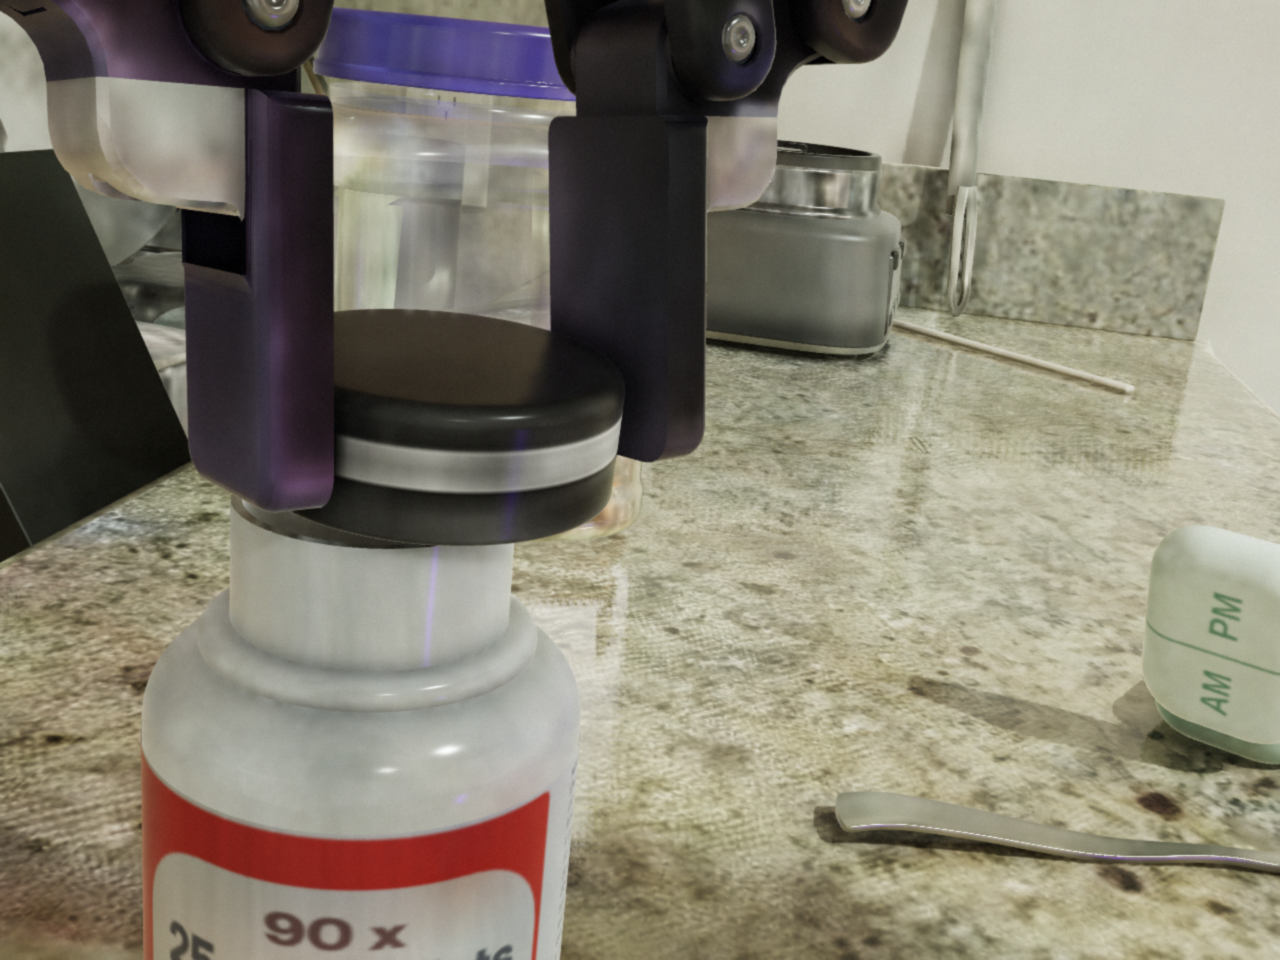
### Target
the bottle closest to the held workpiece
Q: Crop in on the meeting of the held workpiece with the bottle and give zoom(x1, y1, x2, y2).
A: zoom(50, 180, 830, 960)
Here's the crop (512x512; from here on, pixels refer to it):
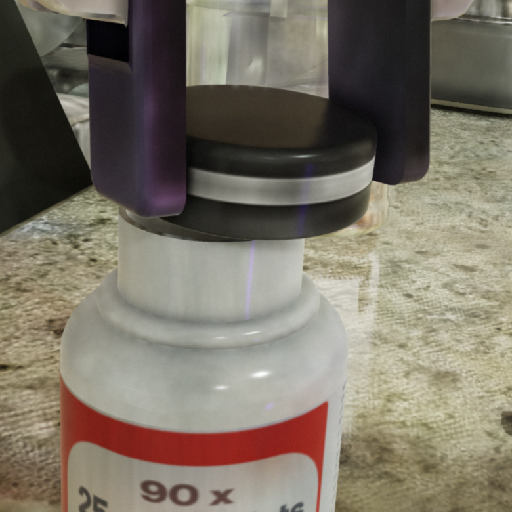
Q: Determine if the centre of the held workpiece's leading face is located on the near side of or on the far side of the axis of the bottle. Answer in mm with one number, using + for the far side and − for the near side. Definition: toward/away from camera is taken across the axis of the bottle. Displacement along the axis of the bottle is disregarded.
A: -2
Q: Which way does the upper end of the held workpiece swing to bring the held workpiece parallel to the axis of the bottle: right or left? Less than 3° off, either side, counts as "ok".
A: ok
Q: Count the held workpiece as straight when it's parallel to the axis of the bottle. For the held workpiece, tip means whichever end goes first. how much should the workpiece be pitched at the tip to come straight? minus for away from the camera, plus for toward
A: +3°
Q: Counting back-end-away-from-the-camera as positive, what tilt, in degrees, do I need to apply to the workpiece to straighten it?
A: 3 degrees
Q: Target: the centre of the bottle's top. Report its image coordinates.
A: [214, 209]
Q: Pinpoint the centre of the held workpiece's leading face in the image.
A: [251, 194]
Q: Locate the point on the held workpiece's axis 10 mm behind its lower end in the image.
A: [256, 138]
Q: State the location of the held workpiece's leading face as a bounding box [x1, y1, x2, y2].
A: [129, 156, 368, 242]
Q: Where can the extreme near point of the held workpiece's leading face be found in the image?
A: [252, 241]
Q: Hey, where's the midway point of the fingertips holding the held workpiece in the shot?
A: [270, 193]
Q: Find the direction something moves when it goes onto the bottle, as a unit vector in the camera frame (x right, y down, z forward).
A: [-0.09, 0.95, 0.30]
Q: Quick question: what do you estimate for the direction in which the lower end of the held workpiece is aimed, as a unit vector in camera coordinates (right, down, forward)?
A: [-0.12, 0.93, 0.34]
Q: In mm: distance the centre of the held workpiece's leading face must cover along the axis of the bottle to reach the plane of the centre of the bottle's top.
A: 3 mm
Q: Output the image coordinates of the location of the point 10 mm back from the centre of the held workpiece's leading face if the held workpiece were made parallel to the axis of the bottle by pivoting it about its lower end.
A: [254, 137]
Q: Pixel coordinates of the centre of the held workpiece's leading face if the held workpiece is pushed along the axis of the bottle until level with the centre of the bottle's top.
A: [250, 213]
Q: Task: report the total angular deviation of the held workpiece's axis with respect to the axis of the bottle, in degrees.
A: 3
